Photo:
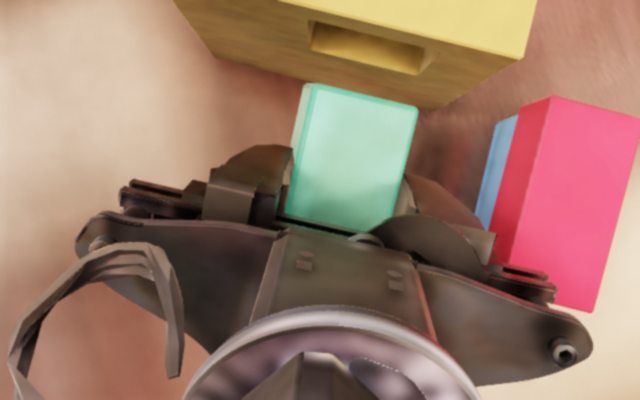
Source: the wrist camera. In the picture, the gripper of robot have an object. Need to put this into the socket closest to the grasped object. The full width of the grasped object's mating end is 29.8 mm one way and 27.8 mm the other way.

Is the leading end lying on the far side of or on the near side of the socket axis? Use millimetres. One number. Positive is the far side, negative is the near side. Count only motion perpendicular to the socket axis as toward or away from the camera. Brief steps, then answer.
Leading end at (358, 93), socket at (368, 50)
Gap along the axis ≈ 10.5 mm
Pushed straight in, it lands at (367, 57)
Its miss has a component of 7.4 px to the far side
Scale that way ≈ 0.87 px/mm
Offset = 7.4 / 0.87 = 8.5 mm
So: 8.5
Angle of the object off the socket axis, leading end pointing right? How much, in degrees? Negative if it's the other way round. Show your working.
Leading end at (358, 93)
30 mm back along its center line: (334, 194)
If it were straight, that would be at (334, 195)
The difference has a component of 0.1 px left
At about 3.45 px/mm, that's 0.1 / 3.45 = 0.0 mm
Its tail end leans asin(0.0 / 30) = 0° that way
So: 0
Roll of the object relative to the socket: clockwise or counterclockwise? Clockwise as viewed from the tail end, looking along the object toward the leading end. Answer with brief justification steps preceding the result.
Across its leading end, its midline runs from (308, 81) to (407, 105)
Matched to the socket, that would run from (308, 81) to (409, 105)
So it's rolled about 8° clockwise
So: Clockwise
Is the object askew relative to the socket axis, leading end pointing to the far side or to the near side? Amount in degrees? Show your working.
If it were straight, the object would be seen about 80° from end-on
It's seen about 89° from end-on
Its tail end leans 89 - 80 = 9° to the far side, so its leading end points to the near side
So: Near side, 9 degrees
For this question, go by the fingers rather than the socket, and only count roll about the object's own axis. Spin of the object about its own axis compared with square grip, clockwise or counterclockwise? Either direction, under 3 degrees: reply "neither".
Clockwise
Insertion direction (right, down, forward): [0.23, -0.97, -0.02]
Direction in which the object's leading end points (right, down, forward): [0.23, -0.96, -0.17]
